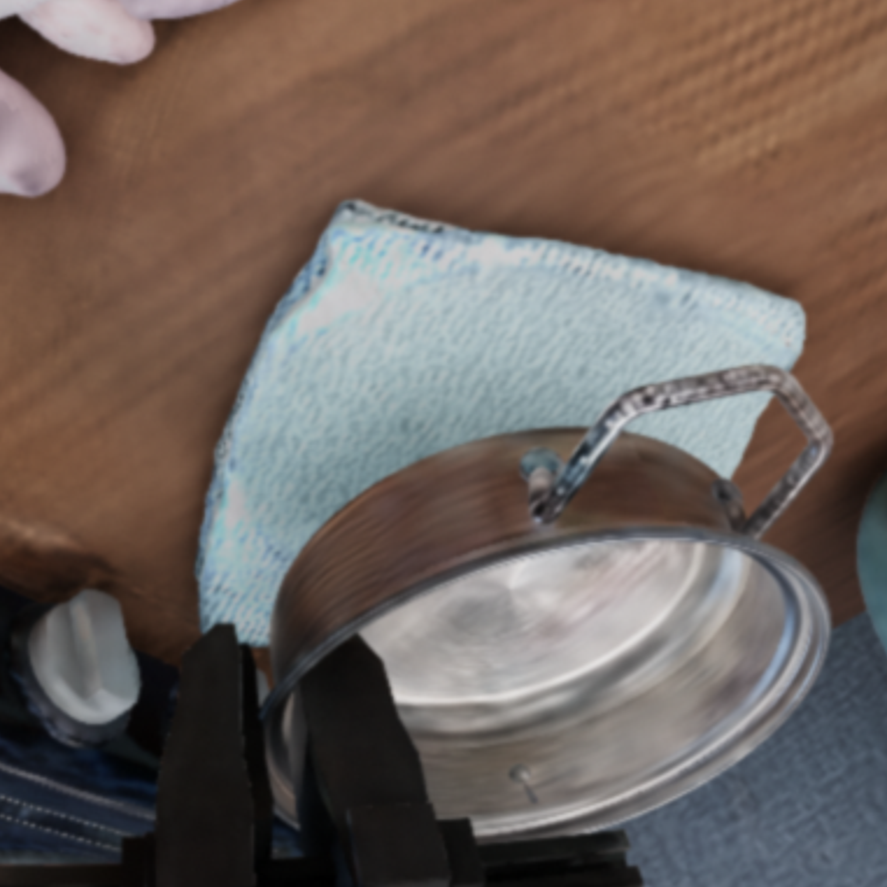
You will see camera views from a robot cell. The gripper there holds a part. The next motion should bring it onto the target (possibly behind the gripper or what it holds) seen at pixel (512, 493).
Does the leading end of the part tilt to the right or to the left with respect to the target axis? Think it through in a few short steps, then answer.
Leading end at (509,586)
30 mm back along its center line: (549,723)
If it were straight, that would be at (559,723)
The difference has a component of 9.1 px to the left
At about 5.86 px/mm, that's 9.1 / 5.86 = 1.6 mm
Its back end leans asin(1.6 / 30) = 3° that way, so its leading end points to the right
=> Right
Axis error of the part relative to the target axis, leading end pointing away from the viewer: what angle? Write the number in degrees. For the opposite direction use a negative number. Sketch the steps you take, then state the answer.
If it were straight, the part would be seen about 57° from end-on
It's seen about 54° from end-on
Its back end leans 57 - 54 = 3° toward the viewer, so its leading end points away from the viewer
=> 3
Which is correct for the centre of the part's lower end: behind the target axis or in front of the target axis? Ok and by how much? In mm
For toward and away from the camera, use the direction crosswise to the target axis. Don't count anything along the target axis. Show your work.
Leading end at (509,586), target at (512,493)
Gap along the axis ≈ 33.1 mm
Pushed straight on, it lands at (461,459)
Its miss has a component of 49.7 px toward the viewer
Scale that way ≈ 2.99 px/mm
Offset = 49.7 / 2.99 = 16.6 mm
=> In front, 16.6 mm
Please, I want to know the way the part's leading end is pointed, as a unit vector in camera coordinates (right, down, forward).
[-0.19, -0.75, 0.63]
